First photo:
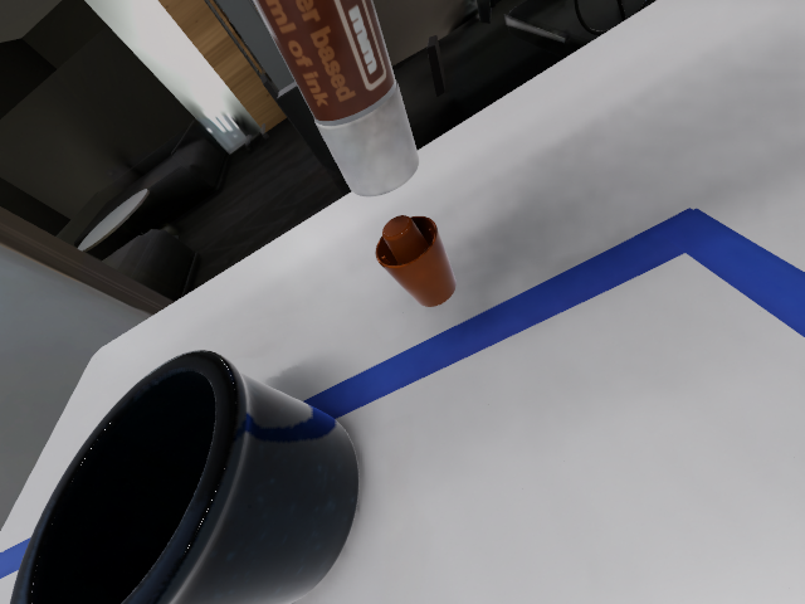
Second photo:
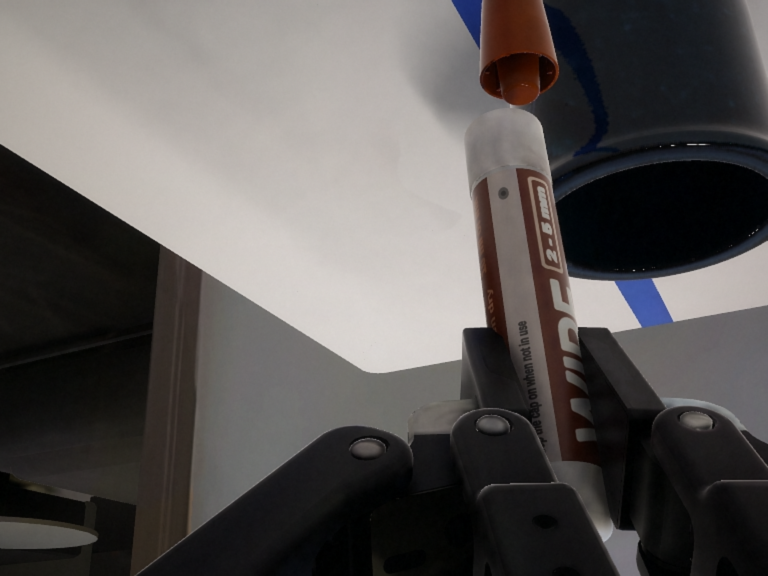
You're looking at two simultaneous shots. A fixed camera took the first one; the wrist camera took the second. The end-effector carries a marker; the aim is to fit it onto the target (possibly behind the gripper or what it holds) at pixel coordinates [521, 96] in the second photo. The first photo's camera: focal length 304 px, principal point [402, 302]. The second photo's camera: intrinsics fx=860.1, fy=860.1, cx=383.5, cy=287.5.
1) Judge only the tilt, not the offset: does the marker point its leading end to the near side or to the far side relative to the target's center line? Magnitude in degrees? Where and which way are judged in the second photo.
Far side, 8 degrees
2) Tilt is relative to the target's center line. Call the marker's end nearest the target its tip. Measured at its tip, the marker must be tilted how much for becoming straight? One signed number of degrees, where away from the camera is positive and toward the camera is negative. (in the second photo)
-8°
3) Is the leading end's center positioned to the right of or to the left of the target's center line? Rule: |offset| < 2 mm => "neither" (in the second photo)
Left
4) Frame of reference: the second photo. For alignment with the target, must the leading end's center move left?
No
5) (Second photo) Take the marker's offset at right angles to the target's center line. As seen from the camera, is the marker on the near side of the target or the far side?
near
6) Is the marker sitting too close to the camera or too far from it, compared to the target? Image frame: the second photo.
Too close
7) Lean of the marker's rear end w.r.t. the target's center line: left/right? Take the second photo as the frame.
Right
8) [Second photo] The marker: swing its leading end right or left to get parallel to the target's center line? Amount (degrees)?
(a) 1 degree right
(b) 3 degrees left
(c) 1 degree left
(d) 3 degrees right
d
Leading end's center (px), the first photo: [383, 171]
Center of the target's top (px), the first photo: [395, 225]
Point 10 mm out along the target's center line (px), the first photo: [376, 195]
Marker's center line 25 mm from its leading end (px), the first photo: [332, 46]
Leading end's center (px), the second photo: [502, 135]
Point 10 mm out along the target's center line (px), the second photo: [524, 131]
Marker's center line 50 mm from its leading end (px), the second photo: [531, 326]
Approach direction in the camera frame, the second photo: [-0.02, -0.91, 0.41]
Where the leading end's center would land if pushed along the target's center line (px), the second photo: [498, 92]
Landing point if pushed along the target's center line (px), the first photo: [404, 210]
